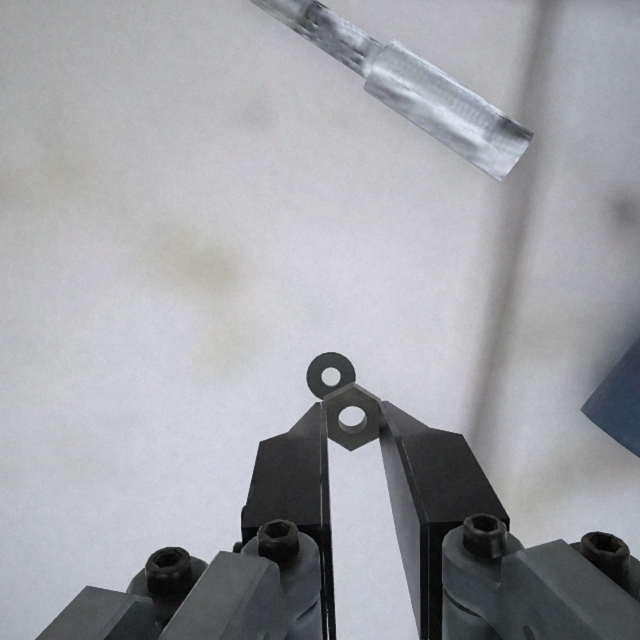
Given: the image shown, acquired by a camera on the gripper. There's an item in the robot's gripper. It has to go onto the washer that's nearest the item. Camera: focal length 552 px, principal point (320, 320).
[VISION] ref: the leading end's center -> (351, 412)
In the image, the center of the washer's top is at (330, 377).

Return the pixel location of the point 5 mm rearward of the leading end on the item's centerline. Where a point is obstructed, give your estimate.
(352, 418)
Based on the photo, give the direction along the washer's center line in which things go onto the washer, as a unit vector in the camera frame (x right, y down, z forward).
[0.02, 0.02, 1.00]
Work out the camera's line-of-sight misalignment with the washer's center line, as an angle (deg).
5 degrees
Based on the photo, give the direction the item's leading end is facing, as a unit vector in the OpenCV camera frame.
[0.00, -0.15, 0.99]
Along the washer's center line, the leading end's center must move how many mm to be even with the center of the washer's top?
Unclear when looking along the axis: about 0 to 12 mm. A side view would settle it.
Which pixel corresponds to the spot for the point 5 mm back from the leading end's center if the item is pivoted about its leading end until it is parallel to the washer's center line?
(351, 415)
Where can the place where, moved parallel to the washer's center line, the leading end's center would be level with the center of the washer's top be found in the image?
(350, 408)
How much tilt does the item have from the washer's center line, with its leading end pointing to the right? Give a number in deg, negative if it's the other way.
-1
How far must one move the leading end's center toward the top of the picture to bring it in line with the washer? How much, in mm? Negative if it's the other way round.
8.2
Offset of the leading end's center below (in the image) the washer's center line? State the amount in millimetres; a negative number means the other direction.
8.2
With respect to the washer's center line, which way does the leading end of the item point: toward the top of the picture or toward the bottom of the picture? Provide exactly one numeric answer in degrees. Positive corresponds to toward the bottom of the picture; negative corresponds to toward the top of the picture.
-10
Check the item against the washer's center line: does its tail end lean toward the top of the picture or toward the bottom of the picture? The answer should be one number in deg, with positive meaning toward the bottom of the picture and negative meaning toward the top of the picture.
10
